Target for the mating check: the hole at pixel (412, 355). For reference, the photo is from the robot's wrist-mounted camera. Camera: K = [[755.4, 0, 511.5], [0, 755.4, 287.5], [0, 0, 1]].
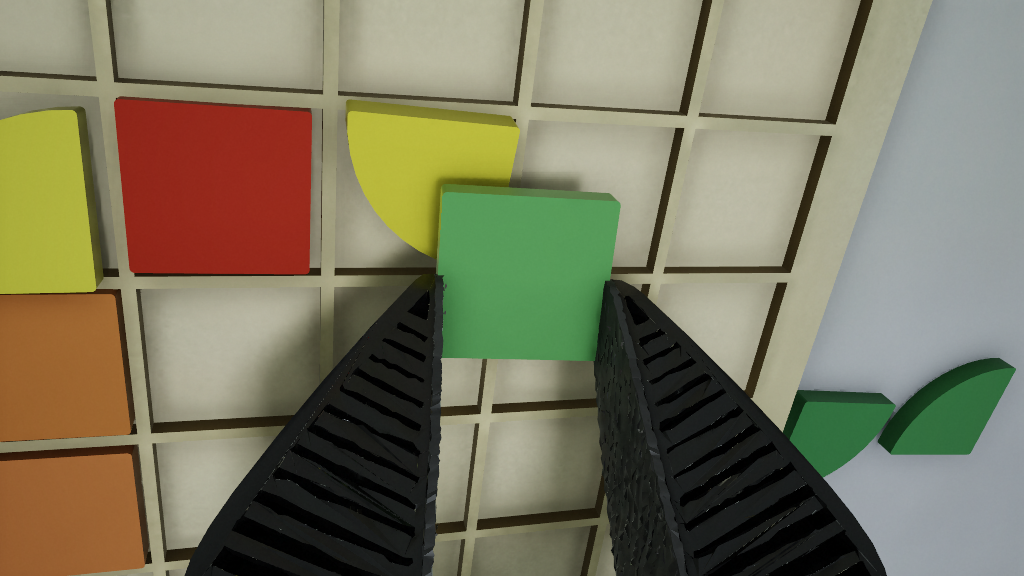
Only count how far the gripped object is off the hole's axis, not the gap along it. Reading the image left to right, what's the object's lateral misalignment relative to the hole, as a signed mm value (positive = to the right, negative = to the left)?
+22 mm
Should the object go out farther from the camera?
Yes
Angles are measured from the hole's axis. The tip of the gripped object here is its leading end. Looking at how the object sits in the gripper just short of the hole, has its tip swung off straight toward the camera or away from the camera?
Its tip has swung 7° away from the camera.
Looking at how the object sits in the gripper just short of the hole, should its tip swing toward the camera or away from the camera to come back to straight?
Its tip should swing 7° toward the camera.
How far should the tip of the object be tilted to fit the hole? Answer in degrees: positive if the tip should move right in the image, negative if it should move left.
-5°
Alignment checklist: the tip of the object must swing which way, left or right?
left
